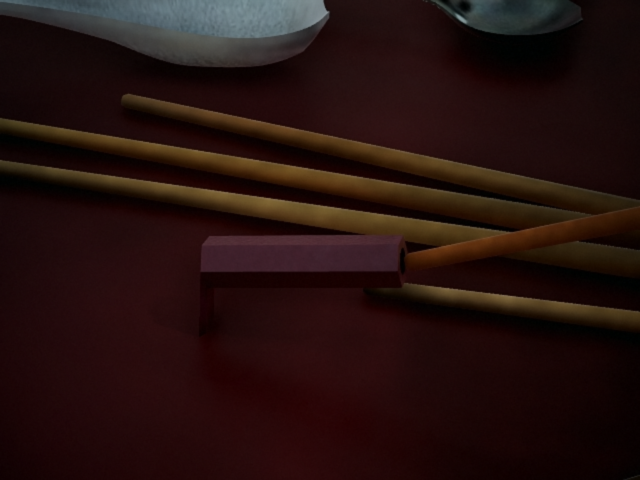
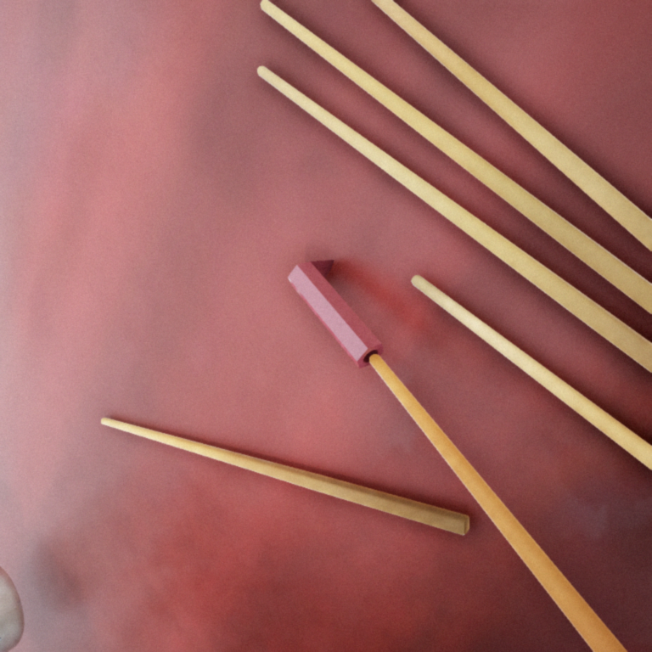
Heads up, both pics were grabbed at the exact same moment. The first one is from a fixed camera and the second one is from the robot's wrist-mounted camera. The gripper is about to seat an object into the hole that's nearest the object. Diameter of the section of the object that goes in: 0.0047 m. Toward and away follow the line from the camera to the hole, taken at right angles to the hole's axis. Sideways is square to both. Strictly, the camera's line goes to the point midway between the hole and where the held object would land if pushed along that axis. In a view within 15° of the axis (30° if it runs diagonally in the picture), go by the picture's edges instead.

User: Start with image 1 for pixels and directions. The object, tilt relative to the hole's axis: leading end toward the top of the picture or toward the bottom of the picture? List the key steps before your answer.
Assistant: Leading end at (405, 263)
50 mm back along its center line: (617, 222)
If it were straight, that would be at (621, 262)
The difference has a component of 40.2 px toward the top of the picture
At about 4.4 px/mm, that's 40.2 / 4.4 = 9.1 mm
Its tail end leans asin(9.1 / 50) = 10° that way, so its leading end points toward the bottom of the picture
Answer: down
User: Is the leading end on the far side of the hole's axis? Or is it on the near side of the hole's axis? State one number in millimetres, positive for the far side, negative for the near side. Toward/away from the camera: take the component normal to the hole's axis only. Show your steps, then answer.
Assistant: Image 1: leading end at (405, 263), hole at (402, 261)
Image 2: leading end at (372, 357), hole at (370, 356)
Let g be the gap along the axis, d the offset away from image 1's camera, and s the offset downward in image 1
s ≈ 0.5 mm
In image 1 it looks 0.7 mm out along the axis: 0.98 g + 0.2 d = 0.7
In image 2 it looks 0.4 mm across the axis (right is positive): 1.0 d - 0.02 s = 0.4
Solving: g = 0.6 mm, d = 0.4 mm
Answer: 0.4
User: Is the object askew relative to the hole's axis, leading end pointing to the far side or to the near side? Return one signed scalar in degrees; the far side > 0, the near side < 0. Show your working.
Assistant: If it were straight, the object would be seen about 78° from end-on
It's seen about 77° from end-on
Its tail end leans 78 - 77 = 1° to the near side, so its leading end points to the far side
Answer: 1
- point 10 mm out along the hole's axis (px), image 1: (444, 261)
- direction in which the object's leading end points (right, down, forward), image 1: [-0.95, 0.19, 0.26]
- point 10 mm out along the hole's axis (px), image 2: (387, 376)
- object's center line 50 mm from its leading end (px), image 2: (459, 464)
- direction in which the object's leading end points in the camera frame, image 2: [-0.45, -0.60, 0.66]
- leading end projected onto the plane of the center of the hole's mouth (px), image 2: (371, 355)
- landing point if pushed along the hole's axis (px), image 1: (403, 263)
